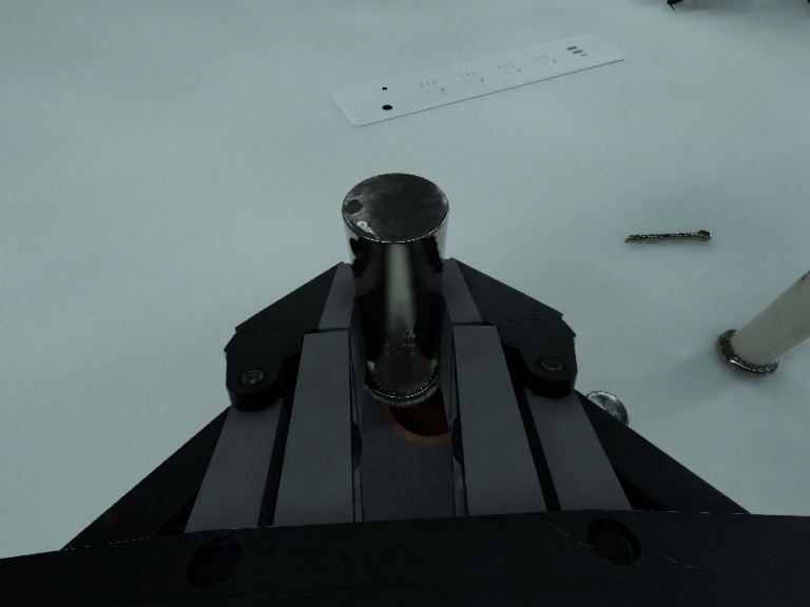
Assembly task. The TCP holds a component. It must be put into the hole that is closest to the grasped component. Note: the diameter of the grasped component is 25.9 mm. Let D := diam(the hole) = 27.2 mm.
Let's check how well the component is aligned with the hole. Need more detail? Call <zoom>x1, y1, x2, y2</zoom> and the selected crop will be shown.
<zoom>200, 140, 570, 510</zoom>
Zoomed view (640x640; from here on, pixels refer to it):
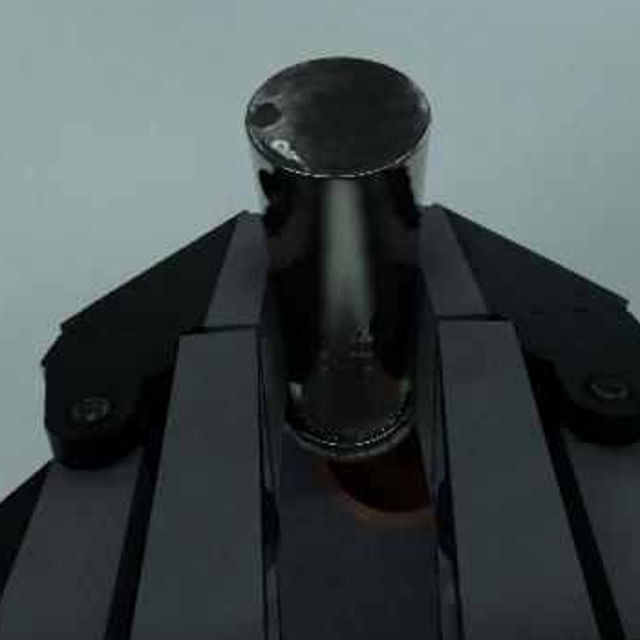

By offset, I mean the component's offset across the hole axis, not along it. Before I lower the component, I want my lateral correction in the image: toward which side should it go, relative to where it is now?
The right.

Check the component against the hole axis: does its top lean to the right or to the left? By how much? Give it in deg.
0°

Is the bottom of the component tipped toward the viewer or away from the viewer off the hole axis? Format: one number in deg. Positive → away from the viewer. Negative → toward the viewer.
0

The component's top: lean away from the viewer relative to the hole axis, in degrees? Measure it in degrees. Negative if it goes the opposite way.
0

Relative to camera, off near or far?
Far

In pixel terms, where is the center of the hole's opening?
[395, 442]

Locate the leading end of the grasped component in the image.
[348, 396]

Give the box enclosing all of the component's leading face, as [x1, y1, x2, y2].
[276, 336, 420, 464]

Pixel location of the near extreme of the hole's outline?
[394, 512]

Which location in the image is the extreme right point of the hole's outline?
[466, 445]

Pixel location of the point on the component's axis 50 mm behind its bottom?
[341, 205]

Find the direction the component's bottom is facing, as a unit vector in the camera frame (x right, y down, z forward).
[0.01, 0.60, 0.80]

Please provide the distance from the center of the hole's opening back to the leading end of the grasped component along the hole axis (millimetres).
15 mm

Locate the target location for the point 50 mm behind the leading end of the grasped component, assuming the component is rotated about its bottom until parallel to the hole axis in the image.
[343, 203]

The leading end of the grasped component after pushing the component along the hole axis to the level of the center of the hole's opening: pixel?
[349, 432]

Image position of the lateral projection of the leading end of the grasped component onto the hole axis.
[398, 407]

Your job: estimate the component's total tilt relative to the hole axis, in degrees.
0°
